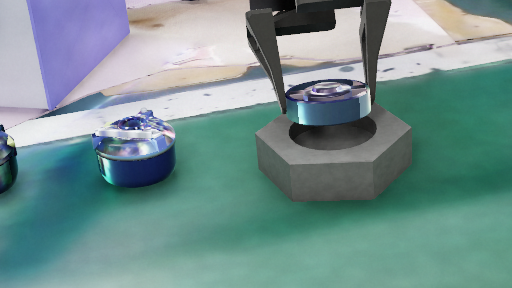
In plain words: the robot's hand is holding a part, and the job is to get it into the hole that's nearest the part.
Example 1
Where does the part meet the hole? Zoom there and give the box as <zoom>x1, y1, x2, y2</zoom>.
<zoom>250, 50, 440, 240</zoom>
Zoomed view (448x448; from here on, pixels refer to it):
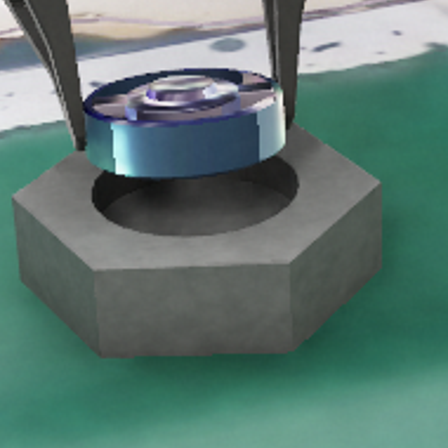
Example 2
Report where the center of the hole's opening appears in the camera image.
x=194, y=187
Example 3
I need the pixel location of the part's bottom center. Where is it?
x=185, y=150
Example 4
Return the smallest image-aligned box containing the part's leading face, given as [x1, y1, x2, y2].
[87, 121, 284, 181]
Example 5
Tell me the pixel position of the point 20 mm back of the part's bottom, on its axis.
x=181, y=91
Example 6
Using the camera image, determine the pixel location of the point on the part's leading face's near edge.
x=187, y=181
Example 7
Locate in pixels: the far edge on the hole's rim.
x=191, y=141
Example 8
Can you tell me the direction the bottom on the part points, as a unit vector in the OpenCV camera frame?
[0.10, 0.94, 0.32]
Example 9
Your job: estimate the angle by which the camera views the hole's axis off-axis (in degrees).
63°
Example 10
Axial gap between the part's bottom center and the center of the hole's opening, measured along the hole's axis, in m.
0.0103 m
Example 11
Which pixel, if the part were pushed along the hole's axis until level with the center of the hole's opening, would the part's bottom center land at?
x=187, y=178
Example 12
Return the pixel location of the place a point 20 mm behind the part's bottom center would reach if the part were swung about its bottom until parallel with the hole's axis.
x=182, y=95
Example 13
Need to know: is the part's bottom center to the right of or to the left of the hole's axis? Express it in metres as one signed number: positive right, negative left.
-0.0022
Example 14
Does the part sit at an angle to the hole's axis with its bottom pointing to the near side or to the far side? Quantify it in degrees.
Near side, 9°
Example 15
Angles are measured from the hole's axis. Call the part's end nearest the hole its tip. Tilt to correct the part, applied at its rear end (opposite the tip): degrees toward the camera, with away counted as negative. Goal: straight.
9°
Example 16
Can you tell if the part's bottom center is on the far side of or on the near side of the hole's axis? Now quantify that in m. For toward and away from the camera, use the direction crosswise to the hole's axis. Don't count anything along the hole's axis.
Far side, 0.0069 m
